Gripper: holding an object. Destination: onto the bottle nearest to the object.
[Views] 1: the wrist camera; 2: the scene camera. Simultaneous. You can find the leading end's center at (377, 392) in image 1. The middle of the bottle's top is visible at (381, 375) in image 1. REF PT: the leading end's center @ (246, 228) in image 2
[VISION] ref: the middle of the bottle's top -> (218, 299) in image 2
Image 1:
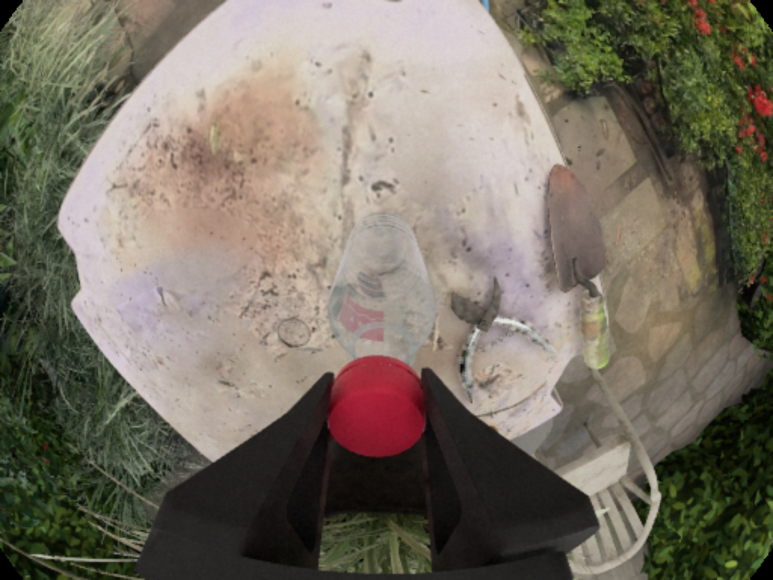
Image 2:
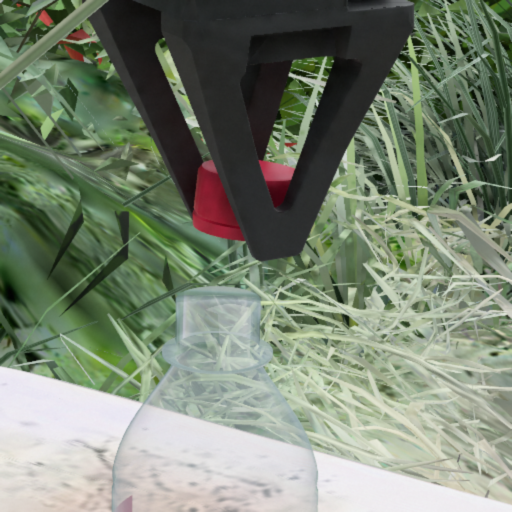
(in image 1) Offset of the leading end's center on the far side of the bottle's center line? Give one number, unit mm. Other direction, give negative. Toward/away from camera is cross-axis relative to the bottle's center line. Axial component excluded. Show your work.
Image 1: leading end at (377, 392), bottle at (381, 375)
Image 2: leading end at (246, 228), bottle at (218, 299)
Let g be the gap along the axis, d the offset away from image 1's camera, and s the offset to the right in image 1
s ≈ -1.4 mm
In image 1 it looks 6.2 mm out along the axis: 0.65 g + 0.76 d + 0.01 s = 6.2
In image 2 it looks 21.0 mm out along the axis: 0.95 g - 0.13 d - 0.3 s = 21.0
Solving: g = 20.4 mm, d = -9.3 mm
So: -9.3
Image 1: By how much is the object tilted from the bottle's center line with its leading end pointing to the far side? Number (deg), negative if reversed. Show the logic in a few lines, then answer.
If it were straight, the object would be seen about 44° from end-on
It's seen about 39° from end-on
Its back end leans 44 - 39 = 5° to the near side, so its leading end points to the far side
So: 5
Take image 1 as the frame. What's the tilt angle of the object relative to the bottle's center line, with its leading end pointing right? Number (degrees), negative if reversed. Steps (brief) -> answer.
Leading end at (377, 392)
10 mm back along its center line: (376, 411)
If it were straight, that would be at (377, 412)
The difference has a component of 0.5 px left
At about 3.03 px/mm, that's 0.5 / 3.03 = 0.2 mm
Its back end leans asin(0.2 / 10) = 1° that way, so its leading end points right
So: 1
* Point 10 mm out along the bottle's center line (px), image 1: (381, 391)
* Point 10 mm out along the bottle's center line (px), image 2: (218, 267)
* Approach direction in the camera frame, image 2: [-0.02, 0.95, 0.30]
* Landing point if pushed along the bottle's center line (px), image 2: (245, 294)
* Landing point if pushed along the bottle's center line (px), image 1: (378, 358)
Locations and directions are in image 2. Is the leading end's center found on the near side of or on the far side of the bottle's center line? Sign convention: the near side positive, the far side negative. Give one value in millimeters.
-5.2
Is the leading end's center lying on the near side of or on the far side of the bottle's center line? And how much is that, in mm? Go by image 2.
5.2 mm to the far side
